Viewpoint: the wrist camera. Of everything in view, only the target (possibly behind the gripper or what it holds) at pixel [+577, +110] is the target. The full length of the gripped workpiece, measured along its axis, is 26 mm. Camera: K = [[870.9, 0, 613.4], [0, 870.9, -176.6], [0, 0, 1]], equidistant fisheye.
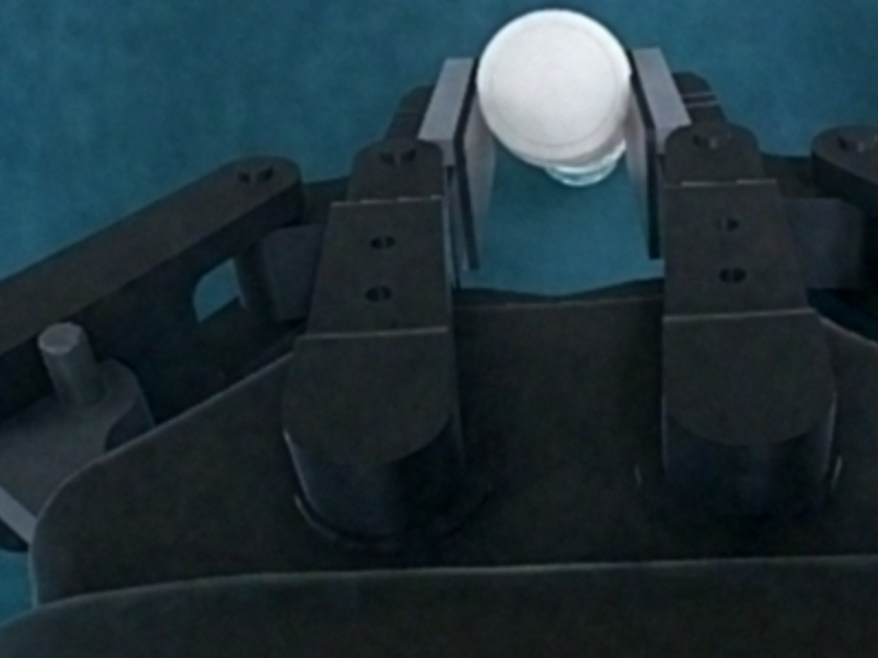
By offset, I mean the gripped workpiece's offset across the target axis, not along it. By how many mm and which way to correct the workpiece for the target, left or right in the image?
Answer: 4.0 mm right

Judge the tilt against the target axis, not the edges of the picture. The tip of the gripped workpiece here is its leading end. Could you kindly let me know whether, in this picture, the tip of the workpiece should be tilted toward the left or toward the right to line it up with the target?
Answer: The tip should be tilted toward the right.

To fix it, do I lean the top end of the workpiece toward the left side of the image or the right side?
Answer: Left side
